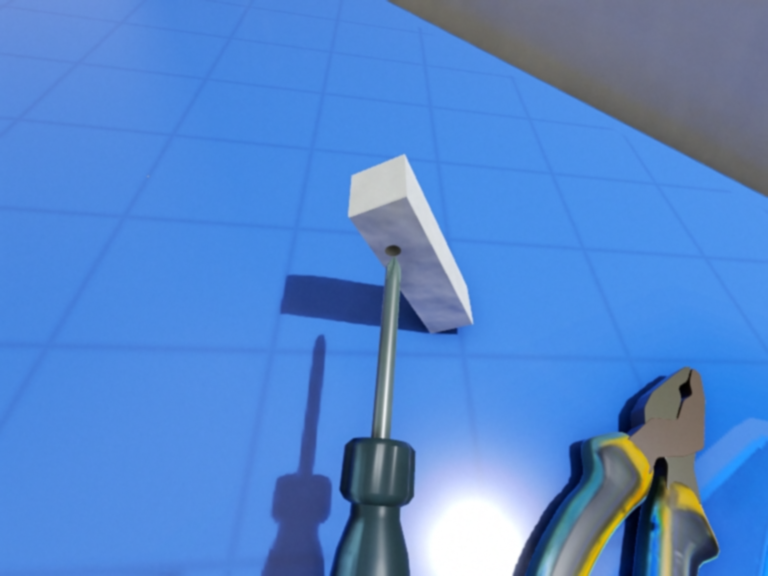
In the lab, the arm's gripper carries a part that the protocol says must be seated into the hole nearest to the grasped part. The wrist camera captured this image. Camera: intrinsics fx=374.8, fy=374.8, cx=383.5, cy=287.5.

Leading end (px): (394, 257)
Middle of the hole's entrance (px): (393, 250)
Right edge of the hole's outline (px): (401, 250)
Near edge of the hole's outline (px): (392, 245)
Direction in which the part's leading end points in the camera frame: [0.07, -0.87, 0.48]
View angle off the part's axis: 56°
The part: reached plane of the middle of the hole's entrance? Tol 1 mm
No
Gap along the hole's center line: 0.98 cm
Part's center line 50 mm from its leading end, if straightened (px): (396, 373)
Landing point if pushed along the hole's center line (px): (393, 240)
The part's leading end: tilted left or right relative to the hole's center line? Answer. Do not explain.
Right
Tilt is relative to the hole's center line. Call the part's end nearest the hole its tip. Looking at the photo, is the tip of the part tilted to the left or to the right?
To the right.
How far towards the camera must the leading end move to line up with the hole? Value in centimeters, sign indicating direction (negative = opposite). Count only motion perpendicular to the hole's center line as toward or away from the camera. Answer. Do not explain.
-0.63
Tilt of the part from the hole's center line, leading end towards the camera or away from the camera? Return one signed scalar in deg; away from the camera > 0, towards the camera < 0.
-9
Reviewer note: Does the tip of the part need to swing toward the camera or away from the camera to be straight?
The tip needs to swing 9° away from the camera.
